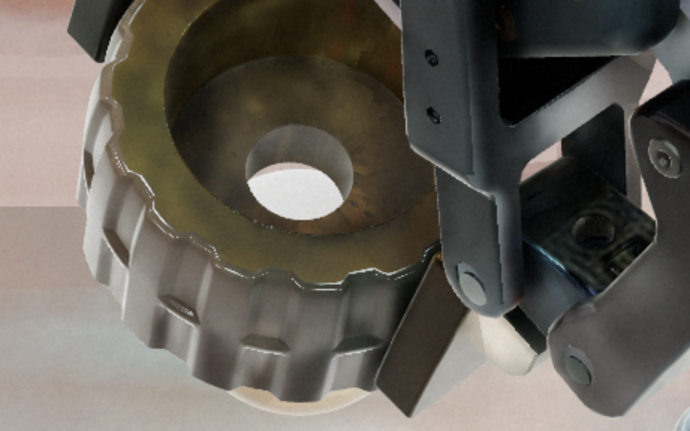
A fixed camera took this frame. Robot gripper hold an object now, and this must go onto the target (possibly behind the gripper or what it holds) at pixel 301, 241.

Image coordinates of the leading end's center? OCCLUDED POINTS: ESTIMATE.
(291,212)
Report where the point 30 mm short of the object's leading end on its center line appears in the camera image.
(312,108)
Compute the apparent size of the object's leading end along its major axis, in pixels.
428 px
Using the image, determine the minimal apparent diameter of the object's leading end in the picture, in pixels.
373 px
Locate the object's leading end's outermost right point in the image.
(503,225)
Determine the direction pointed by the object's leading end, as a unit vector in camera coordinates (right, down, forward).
[-0.13, 0.46, 0.88]
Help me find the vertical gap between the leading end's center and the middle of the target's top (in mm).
5.6 mm
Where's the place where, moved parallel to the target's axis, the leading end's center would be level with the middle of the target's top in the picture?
(291,228)
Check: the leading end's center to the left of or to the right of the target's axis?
left
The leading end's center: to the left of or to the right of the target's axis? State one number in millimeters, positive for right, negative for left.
-1.5
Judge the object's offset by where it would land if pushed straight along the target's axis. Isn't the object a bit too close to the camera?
No
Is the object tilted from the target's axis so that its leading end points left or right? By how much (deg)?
left, 5.2°
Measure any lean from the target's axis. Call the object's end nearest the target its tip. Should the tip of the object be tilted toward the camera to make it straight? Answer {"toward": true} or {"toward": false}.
{"toward": false}
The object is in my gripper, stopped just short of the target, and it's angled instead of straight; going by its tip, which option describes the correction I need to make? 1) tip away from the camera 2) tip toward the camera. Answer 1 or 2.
1
